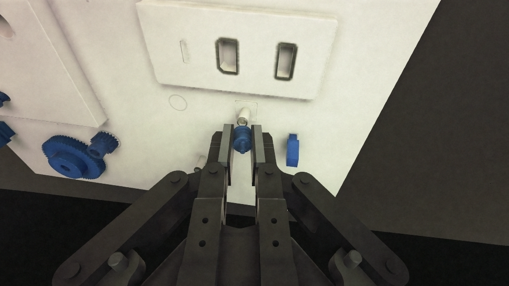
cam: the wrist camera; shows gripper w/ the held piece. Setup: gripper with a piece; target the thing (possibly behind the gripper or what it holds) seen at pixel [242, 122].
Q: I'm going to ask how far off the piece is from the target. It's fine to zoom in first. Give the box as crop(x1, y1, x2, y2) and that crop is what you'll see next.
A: crop(190, 80, 290, 180)
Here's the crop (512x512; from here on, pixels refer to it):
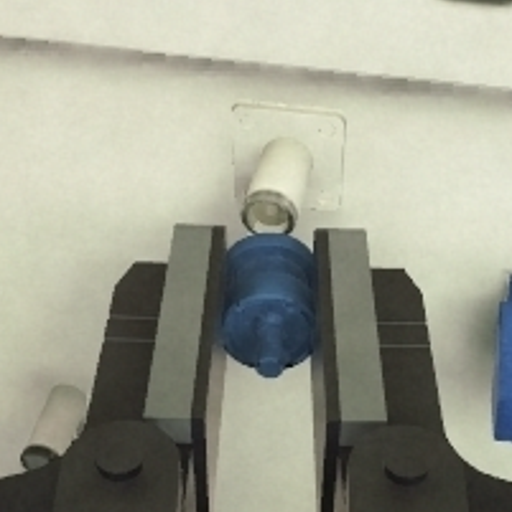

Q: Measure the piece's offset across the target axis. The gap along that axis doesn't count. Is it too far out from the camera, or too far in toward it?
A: Too far out from the camera, 3.0 mm.

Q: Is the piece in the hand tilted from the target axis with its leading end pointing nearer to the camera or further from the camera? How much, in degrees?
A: further, 5.6 degrees

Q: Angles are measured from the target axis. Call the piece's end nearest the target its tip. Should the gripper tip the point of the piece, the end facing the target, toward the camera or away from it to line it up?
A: Toward the camera

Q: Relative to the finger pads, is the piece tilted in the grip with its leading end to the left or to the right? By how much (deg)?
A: left, 0.5 degrees

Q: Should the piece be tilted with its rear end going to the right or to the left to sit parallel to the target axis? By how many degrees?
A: left, 8.7 degrees
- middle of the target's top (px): [267, 219]
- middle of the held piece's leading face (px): [269, 269]
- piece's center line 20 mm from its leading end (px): [268, 360]
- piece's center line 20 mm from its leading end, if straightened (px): [242, 365]
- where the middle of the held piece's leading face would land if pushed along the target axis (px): [278, 238]
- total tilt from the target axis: 10.3 degrees
